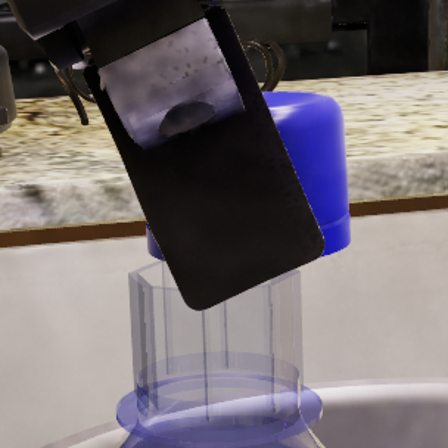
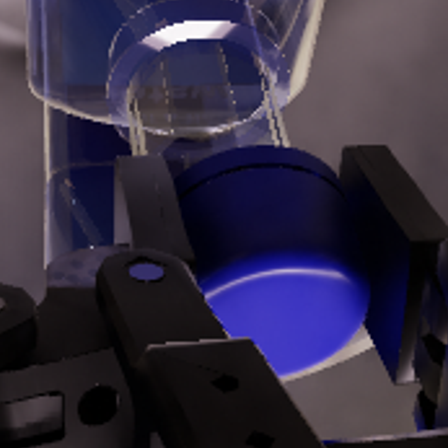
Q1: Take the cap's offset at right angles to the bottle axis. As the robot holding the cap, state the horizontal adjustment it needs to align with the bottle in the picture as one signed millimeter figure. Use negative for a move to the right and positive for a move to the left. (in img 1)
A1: +5.5 mm
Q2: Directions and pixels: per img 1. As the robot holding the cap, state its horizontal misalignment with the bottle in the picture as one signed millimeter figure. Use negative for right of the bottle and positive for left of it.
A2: -5.5 mm
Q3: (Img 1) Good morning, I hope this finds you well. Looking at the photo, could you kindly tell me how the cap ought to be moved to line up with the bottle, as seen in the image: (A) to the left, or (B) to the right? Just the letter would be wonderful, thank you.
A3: A
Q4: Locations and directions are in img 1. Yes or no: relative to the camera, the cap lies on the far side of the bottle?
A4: Yes
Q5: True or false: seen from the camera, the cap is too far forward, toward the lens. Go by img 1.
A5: False
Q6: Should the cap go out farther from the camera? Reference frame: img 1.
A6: No
